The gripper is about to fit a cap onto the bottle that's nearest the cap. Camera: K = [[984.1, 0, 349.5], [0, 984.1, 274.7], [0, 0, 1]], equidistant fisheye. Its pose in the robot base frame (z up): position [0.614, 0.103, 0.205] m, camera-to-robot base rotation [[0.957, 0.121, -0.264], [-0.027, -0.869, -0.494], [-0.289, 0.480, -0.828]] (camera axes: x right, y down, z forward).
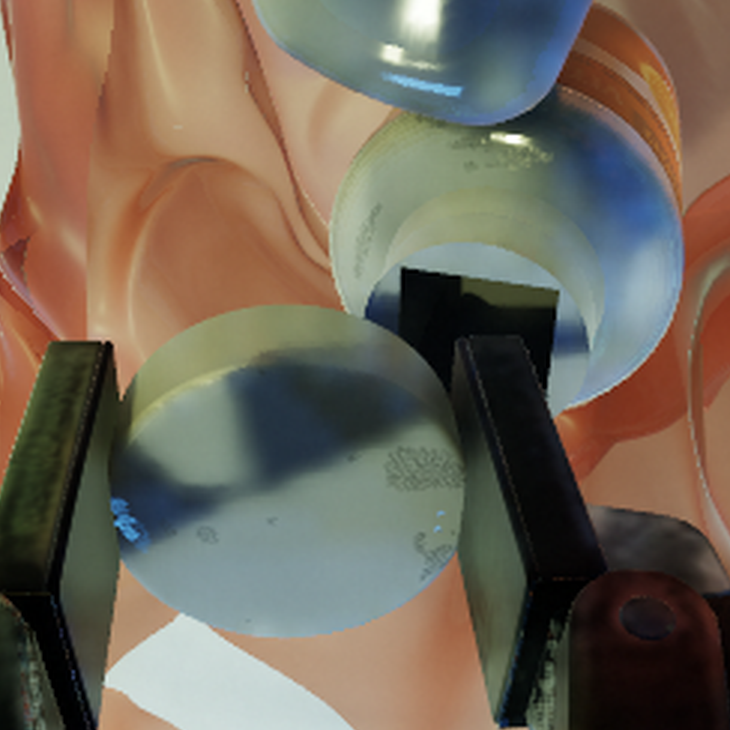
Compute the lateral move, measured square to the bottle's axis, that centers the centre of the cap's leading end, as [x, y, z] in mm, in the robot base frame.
[16.5, -0.9, 0.0]
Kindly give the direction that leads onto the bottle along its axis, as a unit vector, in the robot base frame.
[0.00, 0.00, -1.00]
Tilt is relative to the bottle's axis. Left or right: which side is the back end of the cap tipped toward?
Right
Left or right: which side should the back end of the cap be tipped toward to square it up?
Left
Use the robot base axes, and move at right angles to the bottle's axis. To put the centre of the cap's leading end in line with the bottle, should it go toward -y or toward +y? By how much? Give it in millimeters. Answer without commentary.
0.9 mm -y
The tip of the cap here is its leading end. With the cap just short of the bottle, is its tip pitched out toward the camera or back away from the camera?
Back away from the camera
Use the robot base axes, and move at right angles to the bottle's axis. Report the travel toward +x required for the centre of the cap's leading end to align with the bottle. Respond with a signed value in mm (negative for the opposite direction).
+16.5
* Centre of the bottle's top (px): (474, 345)
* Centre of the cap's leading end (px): (285, 453)
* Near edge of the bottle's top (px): (519, 253)
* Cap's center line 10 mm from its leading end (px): (287, 511)
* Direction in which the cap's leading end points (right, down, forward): [-0.08, -0.47, 0.88]
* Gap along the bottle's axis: 28.5 mm
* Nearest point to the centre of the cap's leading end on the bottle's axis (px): (425, 484)
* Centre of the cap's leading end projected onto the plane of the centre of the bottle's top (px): (356, 324)
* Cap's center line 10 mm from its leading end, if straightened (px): (253, 511)
